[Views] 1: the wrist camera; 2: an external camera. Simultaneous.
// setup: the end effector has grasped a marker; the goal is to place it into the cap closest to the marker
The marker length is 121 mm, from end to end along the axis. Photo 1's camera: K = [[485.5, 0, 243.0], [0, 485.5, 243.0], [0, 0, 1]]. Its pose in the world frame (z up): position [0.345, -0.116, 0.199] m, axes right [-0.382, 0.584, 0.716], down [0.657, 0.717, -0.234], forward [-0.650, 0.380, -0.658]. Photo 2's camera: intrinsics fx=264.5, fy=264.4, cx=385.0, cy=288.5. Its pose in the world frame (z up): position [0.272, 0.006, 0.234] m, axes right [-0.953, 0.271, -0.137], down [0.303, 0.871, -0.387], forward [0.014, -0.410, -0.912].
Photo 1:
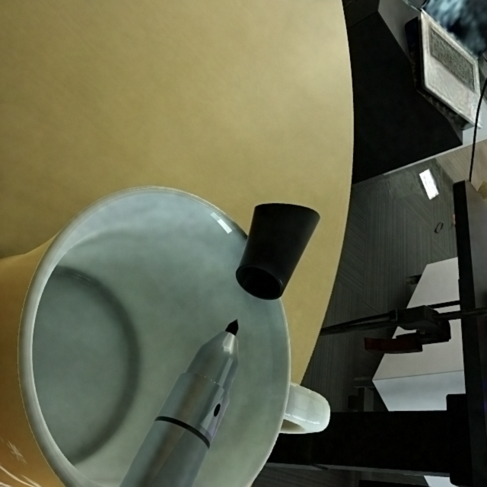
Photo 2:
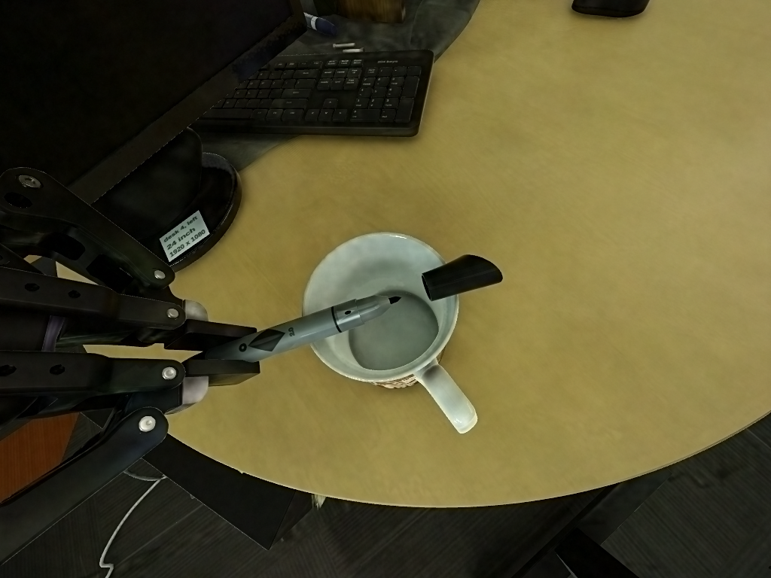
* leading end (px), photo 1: (237, 318)
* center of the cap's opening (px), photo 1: (259, 282)
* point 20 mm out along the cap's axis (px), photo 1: (233, 332)
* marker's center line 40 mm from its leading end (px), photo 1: (175, 446)
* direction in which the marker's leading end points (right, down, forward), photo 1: [0.37, -0.67, 0.64]
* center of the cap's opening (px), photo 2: (426, 287)
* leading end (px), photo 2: (401, 297)
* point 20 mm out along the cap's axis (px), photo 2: (391, 298)
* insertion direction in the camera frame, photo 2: [0.95, -0.31, -0.02]
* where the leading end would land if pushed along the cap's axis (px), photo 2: (426, 289)
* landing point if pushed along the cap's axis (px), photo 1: (255, 284)
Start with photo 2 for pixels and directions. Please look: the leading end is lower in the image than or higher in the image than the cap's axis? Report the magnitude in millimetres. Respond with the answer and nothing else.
lower, 1 mm
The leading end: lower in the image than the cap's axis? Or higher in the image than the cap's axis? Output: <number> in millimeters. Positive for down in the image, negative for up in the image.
1
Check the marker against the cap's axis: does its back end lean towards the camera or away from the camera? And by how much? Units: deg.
towards, 1°
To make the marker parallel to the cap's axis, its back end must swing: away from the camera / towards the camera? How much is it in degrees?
away, 1°
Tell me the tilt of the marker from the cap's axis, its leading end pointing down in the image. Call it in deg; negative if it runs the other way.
-1
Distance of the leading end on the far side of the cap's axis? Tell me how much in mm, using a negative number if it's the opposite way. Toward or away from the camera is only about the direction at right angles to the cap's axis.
2
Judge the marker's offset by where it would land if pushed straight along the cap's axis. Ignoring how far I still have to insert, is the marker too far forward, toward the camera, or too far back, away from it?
It's too far back.
